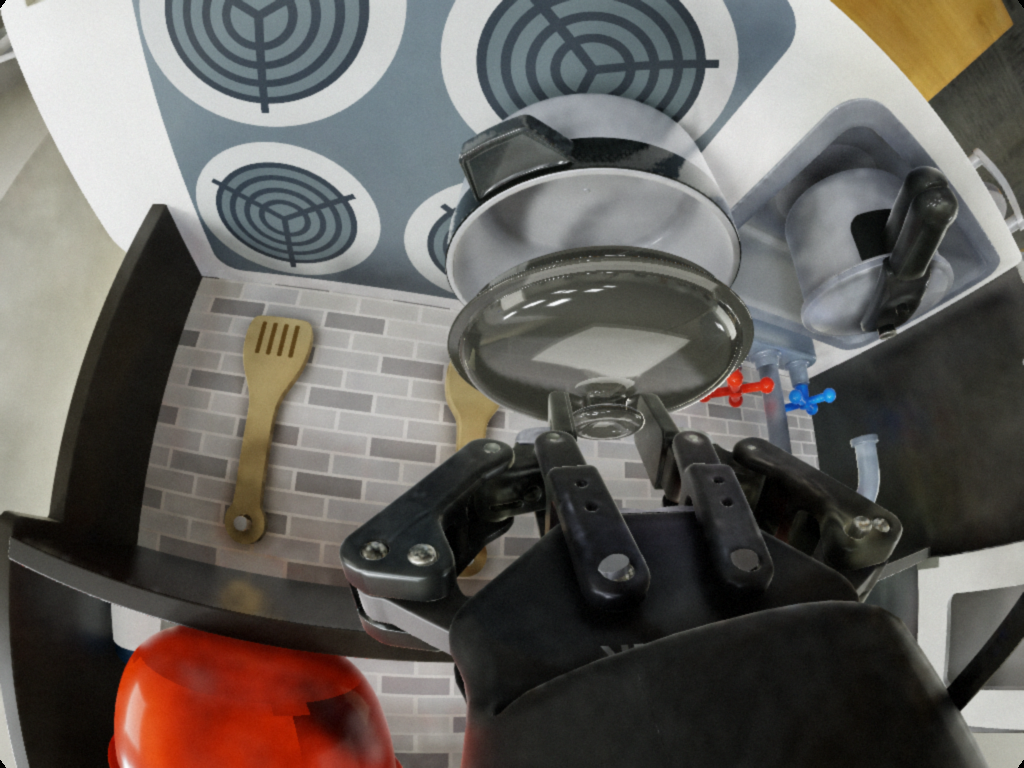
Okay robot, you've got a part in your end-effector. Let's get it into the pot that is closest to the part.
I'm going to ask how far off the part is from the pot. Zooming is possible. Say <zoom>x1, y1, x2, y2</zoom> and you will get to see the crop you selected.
<zoom>330, 70, 800, 540</zoom>
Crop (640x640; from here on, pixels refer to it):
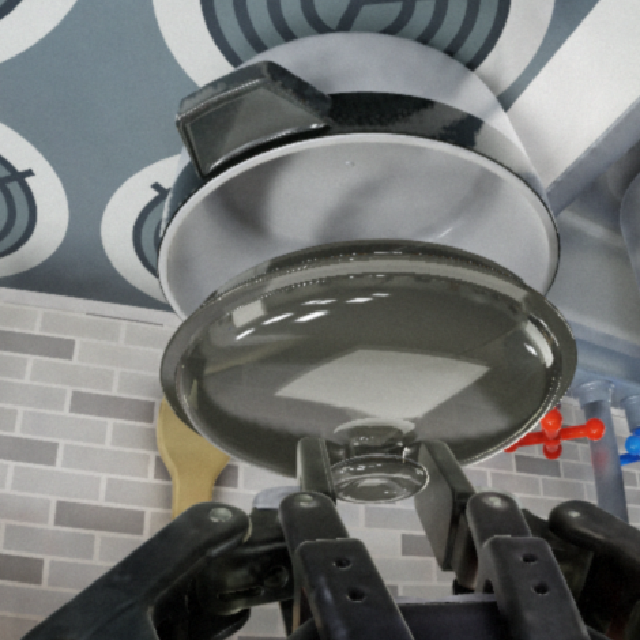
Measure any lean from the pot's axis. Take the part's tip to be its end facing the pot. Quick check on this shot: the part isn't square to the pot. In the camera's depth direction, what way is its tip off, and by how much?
Away from the camera, 4°
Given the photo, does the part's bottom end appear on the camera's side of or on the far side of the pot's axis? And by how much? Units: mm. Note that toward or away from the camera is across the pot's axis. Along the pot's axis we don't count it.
far side, 8 mm
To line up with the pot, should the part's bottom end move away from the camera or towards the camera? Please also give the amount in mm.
towards, 8 mm
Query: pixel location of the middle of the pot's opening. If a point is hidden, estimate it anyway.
(360, 287)
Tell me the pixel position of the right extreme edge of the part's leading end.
(547, 357)
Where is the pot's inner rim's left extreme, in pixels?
(176, 302)
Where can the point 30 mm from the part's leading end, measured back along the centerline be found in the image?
(374, 458)
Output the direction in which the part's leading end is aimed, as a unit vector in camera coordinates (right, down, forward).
[0.04, -0.90, 0.43]
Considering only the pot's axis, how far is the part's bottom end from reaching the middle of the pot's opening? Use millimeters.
23 mm
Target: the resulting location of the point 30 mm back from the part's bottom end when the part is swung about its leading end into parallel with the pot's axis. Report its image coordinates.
(373, 461)
